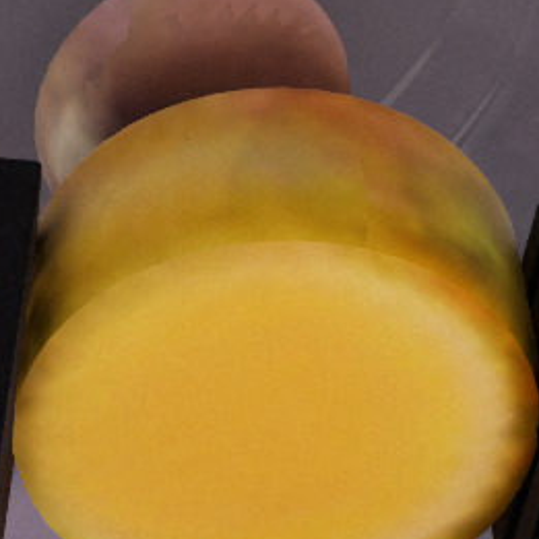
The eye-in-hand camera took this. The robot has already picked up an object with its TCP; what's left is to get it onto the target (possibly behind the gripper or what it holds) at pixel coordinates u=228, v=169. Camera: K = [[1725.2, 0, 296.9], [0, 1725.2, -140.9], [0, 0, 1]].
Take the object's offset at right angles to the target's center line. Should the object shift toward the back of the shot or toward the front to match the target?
Toward the back

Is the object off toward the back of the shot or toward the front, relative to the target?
Toward the front

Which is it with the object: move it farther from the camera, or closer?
Move it farther from the camera, 1 mm.

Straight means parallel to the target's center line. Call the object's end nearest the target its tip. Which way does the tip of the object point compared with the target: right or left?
Right

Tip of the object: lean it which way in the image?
Left

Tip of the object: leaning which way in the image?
Right
